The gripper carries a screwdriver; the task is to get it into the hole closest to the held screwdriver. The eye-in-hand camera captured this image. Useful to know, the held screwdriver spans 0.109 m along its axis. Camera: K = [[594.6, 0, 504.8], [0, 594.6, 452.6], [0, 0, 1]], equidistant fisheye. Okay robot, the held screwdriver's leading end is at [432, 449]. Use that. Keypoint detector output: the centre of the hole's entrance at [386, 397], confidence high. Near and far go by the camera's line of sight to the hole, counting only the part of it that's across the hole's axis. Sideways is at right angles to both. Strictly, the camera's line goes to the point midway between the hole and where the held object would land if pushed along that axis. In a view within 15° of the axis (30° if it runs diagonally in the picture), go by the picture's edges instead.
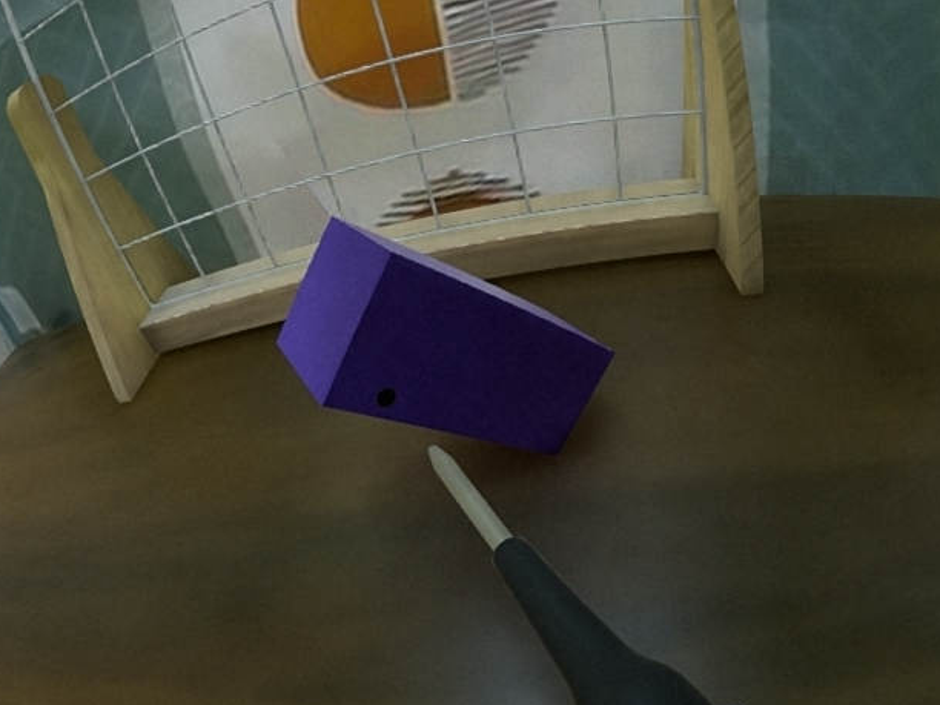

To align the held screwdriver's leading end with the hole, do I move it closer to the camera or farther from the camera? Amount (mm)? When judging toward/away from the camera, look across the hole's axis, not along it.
2.2 mm farther
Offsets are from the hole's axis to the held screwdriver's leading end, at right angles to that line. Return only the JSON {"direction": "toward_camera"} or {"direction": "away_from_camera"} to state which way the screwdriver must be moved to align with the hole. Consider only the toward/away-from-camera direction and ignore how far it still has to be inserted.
{"direction": "away_from_camera"}
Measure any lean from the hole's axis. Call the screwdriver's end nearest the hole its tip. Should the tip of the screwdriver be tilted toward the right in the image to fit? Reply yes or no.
no
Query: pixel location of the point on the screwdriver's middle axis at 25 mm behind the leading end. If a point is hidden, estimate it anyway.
[484, 518]
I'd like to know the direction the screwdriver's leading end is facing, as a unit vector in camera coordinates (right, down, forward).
[-0.50, -0.56, 0.66]
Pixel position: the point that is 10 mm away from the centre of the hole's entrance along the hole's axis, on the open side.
[402, 415]
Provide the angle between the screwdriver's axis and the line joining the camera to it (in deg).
44
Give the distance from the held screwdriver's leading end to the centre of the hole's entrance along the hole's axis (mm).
28.4
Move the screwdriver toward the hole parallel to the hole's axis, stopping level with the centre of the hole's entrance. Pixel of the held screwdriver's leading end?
[381, 393]
